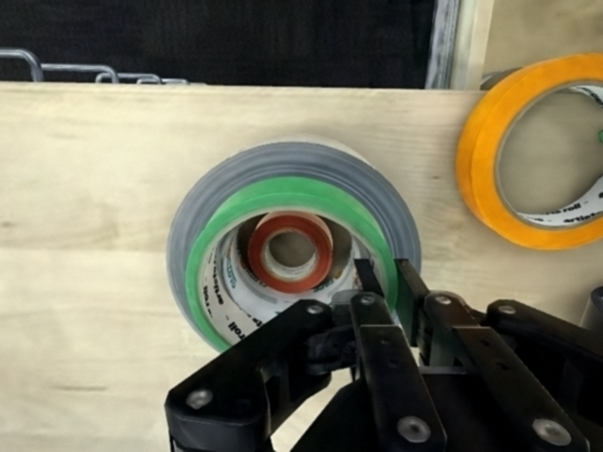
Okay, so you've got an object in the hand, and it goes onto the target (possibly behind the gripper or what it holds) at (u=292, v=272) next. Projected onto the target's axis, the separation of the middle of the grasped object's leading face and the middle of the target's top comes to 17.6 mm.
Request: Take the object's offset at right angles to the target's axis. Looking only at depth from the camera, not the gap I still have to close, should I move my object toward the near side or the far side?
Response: Toward the far side.
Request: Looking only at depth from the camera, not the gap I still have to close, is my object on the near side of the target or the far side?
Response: It's on the near side.
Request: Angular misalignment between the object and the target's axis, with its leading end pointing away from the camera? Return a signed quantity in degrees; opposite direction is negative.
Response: -4.5
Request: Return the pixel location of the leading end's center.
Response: (293, 265)
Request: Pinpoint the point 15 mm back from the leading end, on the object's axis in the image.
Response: (291, 281)
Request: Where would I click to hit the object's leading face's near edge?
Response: (304, 175)
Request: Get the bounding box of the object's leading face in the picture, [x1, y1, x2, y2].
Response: [200, 176, 387, 339]
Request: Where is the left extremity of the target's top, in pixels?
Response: (164, 256)
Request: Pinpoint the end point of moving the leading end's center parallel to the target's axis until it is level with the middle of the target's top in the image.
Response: (295, 251)
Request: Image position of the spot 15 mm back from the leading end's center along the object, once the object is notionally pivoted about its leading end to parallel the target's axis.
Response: (291, 279)
